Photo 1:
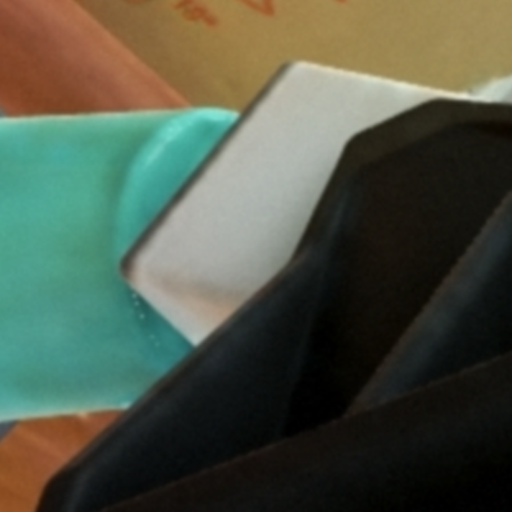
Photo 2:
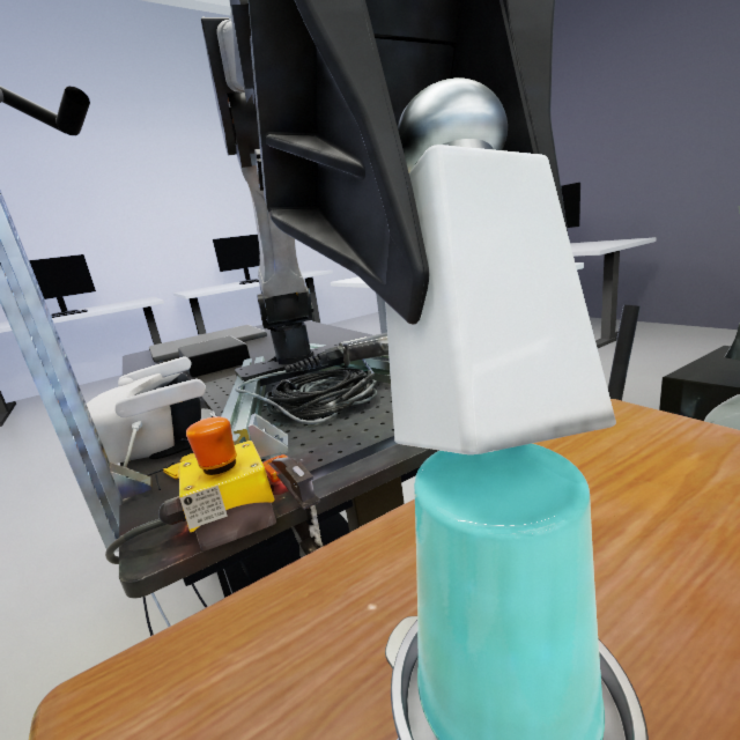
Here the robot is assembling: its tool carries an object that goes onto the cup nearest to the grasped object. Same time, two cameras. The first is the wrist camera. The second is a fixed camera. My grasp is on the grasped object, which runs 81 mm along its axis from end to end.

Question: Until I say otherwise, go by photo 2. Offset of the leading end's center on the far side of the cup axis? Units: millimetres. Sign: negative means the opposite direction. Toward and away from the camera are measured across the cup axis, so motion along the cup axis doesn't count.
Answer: 0.0
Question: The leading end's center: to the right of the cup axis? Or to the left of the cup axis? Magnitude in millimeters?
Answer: Left, 0.1 mm
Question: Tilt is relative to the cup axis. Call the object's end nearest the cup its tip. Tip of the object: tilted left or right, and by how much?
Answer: Right by 6°
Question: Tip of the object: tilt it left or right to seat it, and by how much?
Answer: Left by 6°
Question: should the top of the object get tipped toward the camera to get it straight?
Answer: yes
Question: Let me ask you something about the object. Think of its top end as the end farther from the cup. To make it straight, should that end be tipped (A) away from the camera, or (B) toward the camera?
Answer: B
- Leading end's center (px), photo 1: (289, 247)
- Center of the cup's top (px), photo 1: (230, 251)
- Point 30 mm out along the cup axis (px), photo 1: (417, 237)
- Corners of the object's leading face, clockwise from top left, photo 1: (287, 53), (445, 230), (290, 437), (109, 267)
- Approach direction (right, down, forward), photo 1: [-0.81, 0.09, 0.58]
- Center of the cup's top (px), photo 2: (496, 474)
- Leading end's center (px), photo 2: (494, 436)
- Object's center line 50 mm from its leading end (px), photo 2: (461, 221)
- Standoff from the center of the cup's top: 10.0 mm
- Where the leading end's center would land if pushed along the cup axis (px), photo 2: (495, 474)
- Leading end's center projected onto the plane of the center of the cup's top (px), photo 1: (230, 252)
